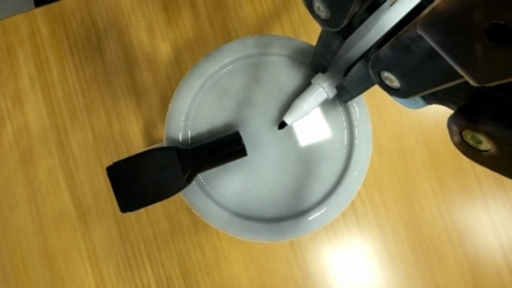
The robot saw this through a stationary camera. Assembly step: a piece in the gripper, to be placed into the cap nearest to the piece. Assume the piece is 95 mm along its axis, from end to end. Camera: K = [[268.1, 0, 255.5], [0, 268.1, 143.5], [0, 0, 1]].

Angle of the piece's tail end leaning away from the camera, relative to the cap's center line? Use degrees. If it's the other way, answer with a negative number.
-3
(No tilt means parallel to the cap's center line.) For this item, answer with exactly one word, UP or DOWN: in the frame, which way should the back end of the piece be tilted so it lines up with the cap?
DOWN
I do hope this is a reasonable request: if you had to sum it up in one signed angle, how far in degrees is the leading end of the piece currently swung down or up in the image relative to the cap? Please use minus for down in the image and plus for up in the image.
-23°
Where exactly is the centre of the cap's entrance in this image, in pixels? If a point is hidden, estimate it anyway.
(243, 142)
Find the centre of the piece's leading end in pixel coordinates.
(277, 129)
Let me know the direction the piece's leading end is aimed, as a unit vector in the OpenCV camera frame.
[-0.73, 0.68, 0.06]
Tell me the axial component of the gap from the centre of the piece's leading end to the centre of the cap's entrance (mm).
13 mm
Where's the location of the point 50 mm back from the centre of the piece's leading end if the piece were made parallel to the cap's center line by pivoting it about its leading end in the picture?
(405, 81)
